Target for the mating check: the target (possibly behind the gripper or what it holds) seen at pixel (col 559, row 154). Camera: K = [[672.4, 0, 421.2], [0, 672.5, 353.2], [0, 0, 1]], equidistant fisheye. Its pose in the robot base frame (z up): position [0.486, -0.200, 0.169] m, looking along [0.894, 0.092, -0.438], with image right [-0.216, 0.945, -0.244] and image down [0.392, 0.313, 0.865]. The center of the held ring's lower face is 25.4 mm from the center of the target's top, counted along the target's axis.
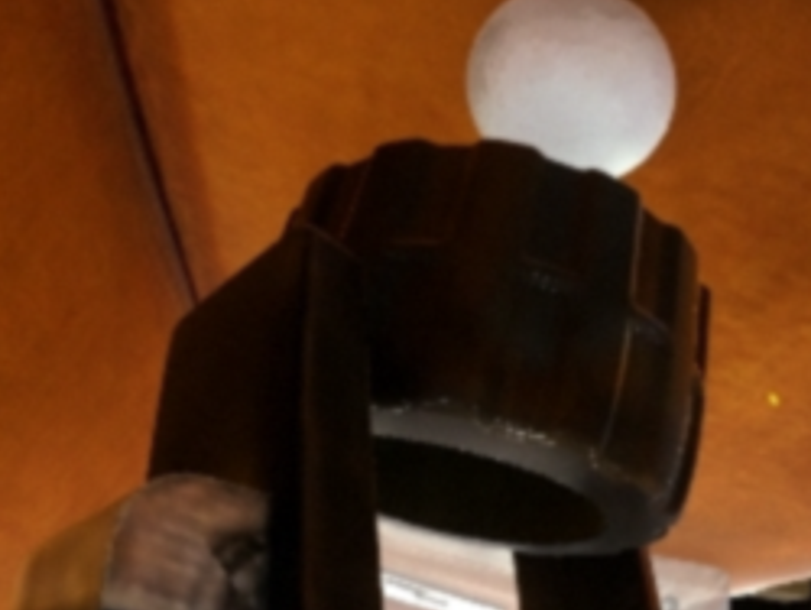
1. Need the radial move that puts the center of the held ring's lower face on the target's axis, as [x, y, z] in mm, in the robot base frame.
[-5.4, 4.5, 0.0]
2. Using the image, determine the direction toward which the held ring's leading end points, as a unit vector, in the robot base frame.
[0.00, -0.01, -1.00]
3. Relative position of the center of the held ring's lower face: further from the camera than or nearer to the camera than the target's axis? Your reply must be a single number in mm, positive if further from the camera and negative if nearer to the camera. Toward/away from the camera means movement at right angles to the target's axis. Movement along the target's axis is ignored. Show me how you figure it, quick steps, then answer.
Leading end at [494, 289], target at [559, 154]
Gap along the axis ≈ 25.4 mm
Pushed straight on, it lands at [522, 164]
Its miss has a component of 17.9 px further from the camera
Scale that way ≈ 4.23 px/mm
Offset = 17.9 / 4.23 = 4.2 mm
Final answer: 4.2
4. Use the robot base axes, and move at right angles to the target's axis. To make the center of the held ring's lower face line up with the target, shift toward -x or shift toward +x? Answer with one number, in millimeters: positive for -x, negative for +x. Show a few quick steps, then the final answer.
Move to the right ≈ 5.6 mm, along [-0.23, 0.97, 0.00]
Move further from the camera ≈ -4.2 mm, along [0.97, 0.23, 0.00]
x: 5.6 × -0.23 + -4.2 × 0.97 = -5.4 mm
Final answer: 5.4
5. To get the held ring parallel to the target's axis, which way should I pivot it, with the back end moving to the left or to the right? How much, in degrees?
0°
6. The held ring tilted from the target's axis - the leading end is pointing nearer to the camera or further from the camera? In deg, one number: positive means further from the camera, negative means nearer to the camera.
0
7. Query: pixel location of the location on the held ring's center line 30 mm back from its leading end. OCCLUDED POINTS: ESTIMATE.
[447, 486]
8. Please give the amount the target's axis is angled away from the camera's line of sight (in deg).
45°
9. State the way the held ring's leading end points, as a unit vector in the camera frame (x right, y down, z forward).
[0.24, -0.87, 0.44]
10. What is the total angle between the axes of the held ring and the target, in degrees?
0°
